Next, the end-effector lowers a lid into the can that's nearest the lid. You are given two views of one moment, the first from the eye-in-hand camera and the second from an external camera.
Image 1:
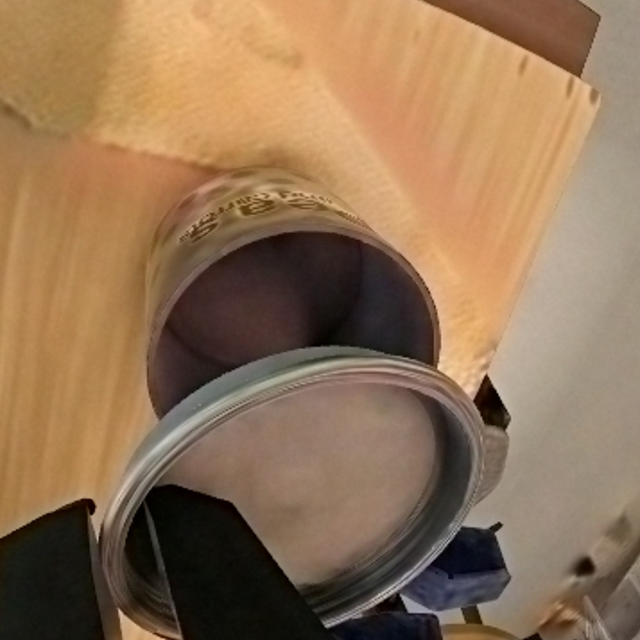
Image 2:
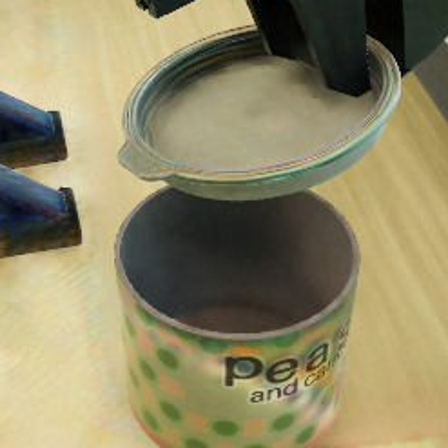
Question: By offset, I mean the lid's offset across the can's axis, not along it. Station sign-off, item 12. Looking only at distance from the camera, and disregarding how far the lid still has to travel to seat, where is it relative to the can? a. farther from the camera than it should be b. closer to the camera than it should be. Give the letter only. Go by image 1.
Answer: a
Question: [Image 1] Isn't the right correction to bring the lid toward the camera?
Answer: Yes
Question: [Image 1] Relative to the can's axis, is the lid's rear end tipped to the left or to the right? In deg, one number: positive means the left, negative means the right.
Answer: -7
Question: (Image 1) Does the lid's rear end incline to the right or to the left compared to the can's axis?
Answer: right
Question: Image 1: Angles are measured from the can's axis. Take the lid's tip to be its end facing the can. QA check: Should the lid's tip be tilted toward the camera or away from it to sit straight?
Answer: The tip should be tilted 8° away from the camera.
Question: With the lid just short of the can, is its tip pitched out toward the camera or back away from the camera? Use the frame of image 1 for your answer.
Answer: Out toward the camera
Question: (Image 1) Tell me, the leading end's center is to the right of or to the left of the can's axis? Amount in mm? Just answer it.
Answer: 9 mm left
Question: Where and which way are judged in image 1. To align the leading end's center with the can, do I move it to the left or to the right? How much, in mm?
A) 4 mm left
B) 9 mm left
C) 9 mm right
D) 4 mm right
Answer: C
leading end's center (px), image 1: [289, 494]
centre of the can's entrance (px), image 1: [299, 369]
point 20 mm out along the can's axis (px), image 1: [322, 423]
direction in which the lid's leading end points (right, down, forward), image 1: [-0.28, -0.57, 0.77]
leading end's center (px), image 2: [260, 122]
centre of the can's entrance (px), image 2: [234, 246]
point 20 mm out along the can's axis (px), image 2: [236, 187]
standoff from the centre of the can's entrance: 34 mm
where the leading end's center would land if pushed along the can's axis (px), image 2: [255, 227]
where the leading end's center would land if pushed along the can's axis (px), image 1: [258, 389]
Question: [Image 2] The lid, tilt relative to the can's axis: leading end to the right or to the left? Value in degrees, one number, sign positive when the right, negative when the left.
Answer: +11
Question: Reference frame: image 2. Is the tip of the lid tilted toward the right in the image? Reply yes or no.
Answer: yes
